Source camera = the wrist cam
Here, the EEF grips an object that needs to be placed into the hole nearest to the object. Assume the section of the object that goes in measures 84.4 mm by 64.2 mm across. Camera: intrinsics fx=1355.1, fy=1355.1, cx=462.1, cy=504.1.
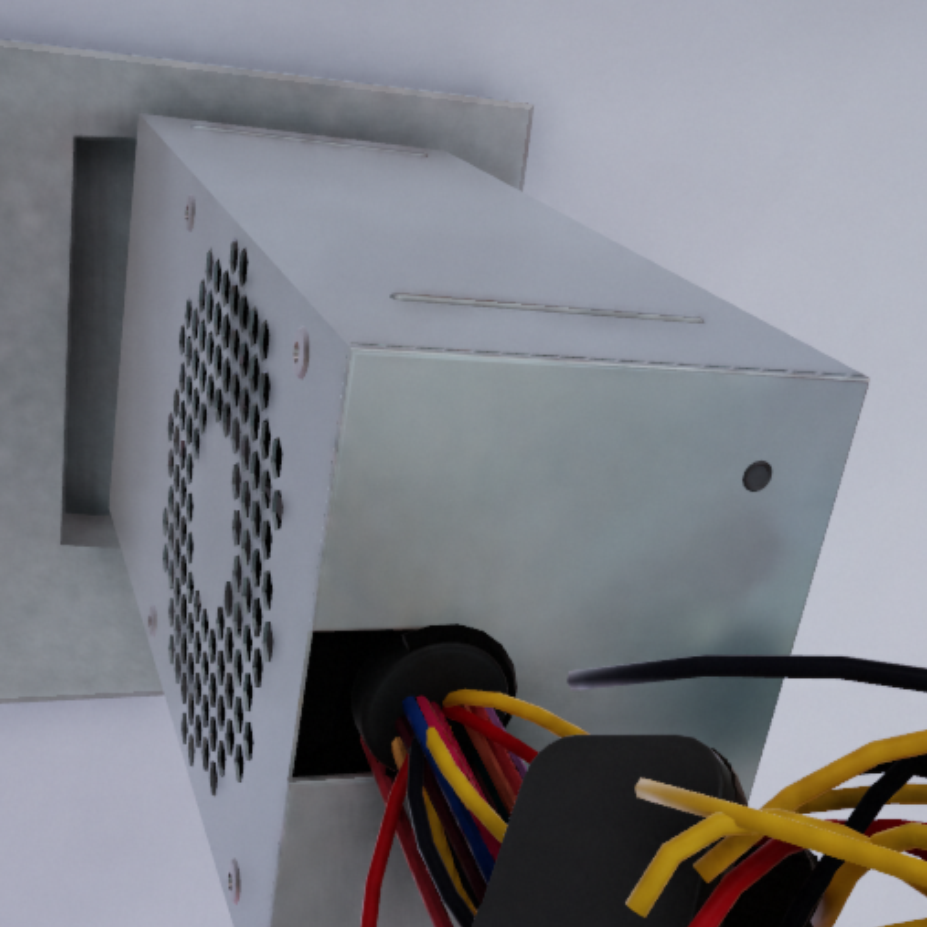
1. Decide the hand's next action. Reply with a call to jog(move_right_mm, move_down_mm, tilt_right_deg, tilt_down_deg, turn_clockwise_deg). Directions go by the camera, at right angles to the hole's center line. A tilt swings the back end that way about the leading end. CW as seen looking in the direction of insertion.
jog(-9.5, 5.8, 0, -5, -1)
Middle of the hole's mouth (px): (228, 356)
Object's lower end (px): (275, 331)
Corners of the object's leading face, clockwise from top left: (138, 113), (445, 150), (388, 511), (108, 507)
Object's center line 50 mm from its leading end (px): (337, 411)
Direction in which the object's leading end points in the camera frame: [-0.34, -0.40, 0.85]
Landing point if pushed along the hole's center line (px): (270, 326)
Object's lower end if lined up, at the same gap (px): (232, 361)
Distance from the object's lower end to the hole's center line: 11.1 mm
